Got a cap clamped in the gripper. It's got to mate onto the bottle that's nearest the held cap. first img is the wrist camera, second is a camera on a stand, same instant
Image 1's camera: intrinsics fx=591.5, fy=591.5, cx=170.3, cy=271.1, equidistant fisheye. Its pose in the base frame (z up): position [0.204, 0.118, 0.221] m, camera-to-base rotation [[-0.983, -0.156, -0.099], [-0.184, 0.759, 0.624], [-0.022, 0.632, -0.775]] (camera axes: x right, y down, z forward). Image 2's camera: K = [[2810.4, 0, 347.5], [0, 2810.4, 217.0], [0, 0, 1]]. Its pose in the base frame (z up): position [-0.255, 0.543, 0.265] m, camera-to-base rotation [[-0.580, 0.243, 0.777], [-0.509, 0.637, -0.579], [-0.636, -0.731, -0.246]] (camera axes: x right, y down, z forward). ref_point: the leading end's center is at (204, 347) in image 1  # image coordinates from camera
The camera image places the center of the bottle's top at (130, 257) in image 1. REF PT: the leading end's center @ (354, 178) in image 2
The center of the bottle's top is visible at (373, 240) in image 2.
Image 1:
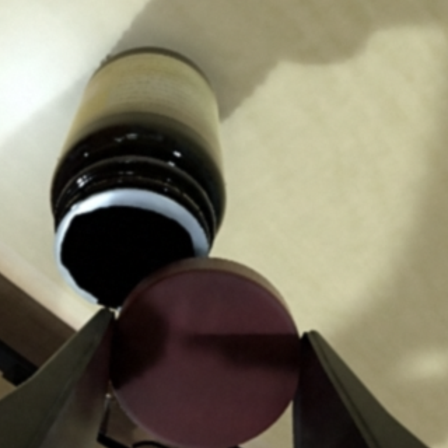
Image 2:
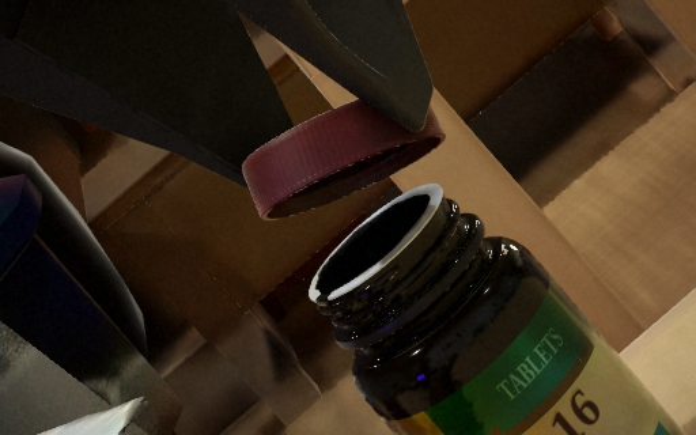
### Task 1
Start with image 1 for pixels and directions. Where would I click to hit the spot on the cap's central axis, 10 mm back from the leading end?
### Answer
(205, 364)
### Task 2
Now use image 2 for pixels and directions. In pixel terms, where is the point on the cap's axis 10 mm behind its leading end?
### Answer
(333, 133)
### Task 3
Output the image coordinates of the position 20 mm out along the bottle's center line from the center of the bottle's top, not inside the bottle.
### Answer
(312, 170)
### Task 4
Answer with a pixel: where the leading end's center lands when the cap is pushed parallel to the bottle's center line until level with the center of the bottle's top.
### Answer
(409, 242)
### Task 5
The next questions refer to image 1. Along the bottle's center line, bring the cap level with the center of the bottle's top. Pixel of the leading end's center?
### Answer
(203, 294)
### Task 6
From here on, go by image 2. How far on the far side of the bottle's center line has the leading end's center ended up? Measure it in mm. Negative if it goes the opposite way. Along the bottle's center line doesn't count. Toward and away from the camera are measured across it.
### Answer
-19.7
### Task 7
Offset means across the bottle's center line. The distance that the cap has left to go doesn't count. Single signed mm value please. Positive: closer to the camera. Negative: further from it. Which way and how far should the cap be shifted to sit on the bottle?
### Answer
-19.7
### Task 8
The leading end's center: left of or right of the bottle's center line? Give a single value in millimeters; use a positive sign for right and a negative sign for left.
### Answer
5.3
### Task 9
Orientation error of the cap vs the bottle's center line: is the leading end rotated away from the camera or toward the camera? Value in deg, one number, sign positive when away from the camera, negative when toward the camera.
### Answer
-22
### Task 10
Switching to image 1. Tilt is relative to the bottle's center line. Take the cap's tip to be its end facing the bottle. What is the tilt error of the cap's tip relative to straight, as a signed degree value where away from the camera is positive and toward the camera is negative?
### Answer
+27°
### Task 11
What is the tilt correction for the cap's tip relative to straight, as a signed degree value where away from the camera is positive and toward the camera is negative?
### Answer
-27°
